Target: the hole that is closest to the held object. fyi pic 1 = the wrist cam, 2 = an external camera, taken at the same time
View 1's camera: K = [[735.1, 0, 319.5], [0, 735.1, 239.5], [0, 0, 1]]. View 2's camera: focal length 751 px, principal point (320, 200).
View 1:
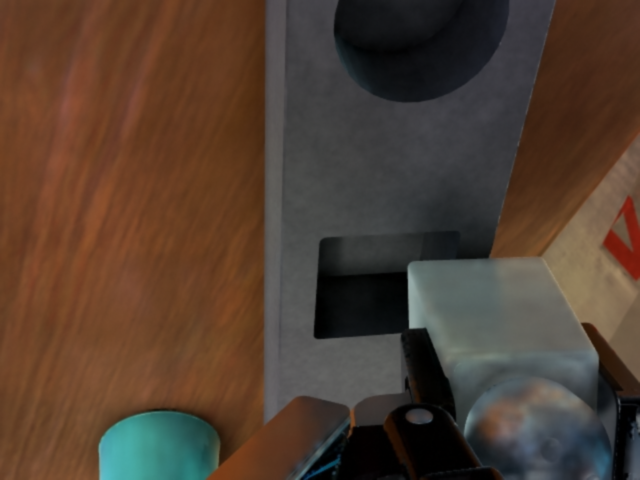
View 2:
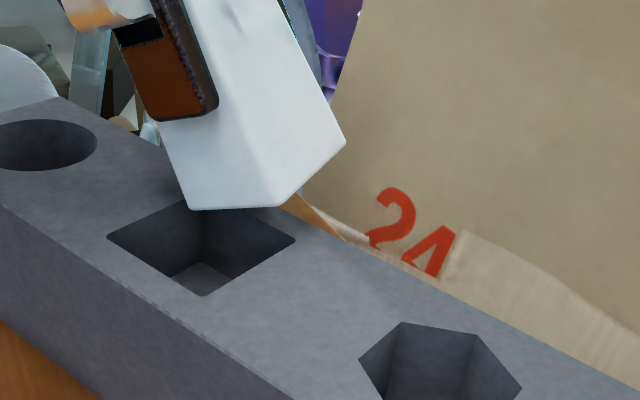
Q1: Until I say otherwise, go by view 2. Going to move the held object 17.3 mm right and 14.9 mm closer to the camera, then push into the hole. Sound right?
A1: No. That move goes the wrong way. Tilt the held object's rear end 26.5° right and 8.4° closer to the camera, pivoting on its leading end. Twist it 4.6° clockwise, as seen from its rear end. Shift the held object 17.3 mm left and 14.9 mm closer to the camera. Then guide it straight in.

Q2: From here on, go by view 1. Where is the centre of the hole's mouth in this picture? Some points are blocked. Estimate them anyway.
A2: (384, 287)

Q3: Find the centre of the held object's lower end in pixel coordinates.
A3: (475, 321)

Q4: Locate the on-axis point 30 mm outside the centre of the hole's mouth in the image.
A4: (410, 372)

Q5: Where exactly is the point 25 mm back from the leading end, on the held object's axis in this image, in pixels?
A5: (492, 359)

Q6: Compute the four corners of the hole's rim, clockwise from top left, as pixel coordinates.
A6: (319, 237), (461, 230), (439, 330), (313, 339)

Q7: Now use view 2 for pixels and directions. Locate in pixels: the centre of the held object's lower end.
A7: (269, 177)

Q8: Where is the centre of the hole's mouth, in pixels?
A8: (202, 238)

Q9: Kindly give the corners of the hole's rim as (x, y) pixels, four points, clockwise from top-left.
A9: (103, 236), (203, 190), (298, 240), (202, 298)

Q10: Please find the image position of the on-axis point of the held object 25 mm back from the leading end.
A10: (234, 98)

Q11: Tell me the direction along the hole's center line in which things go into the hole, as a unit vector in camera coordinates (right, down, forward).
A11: [-0.11, 0.86, 0.50]

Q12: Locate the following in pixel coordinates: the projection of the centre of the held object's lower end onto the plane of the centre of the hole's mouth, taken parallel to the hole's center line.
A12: (266, 213)

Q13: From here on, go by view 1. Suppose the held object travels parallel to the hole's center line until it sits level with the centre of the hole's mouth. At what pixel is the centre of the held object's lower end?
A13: (462, 290)
